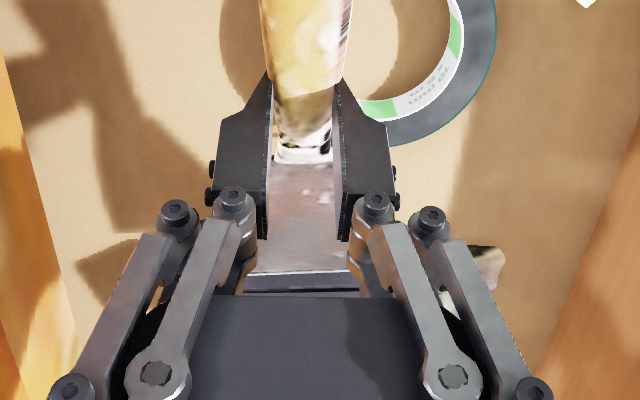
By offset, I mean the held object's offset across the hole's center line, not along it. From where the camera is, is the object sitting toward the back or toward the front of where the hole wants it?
front
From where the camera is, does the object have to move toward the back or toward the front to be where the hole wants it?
back
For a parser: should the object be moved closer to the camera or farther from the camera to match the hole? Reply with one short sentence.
It should be moved farther from the camera.
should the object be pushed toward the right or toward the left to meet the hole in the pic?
toward the right
